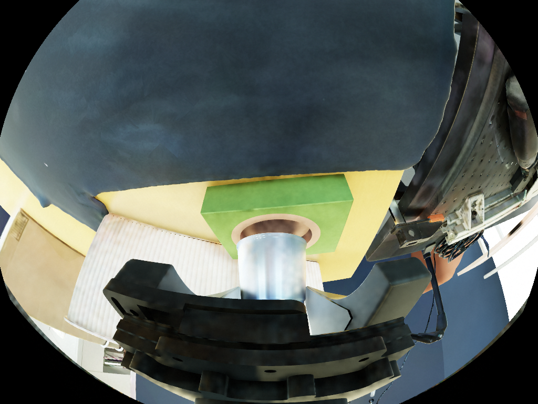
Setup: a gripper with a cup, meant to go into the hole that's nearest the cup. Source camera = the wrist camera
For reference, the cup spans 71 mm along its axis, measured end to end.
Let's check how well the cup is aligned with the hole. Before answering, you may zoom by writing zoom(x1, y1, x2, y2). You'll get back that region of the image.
zoom(210, 180, 380, 350)
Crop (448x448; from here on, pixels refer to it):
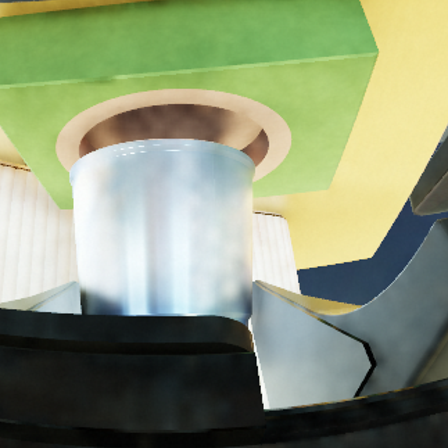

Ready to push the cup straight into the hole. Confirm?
Not yet. Tilt the cup's rear end 5 degrees nearer to the camera, pivoting on its leading end. Move the cup 4.5 mm to the right and 3.5 mm further from the camera. Then slide it straight in.
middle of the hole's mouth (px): [173, 155]
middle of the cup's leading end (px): [162, 175]
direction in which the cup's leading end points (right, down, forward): [-0.03, -0.82, 0.57]
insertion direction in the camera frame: [-0.01, -0.77, 0.64]
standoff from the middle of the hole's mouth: 10.2 mm
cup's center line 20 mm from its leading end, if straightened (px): [163, 227]
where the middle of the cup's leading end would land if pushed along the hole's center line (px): [161, 151]
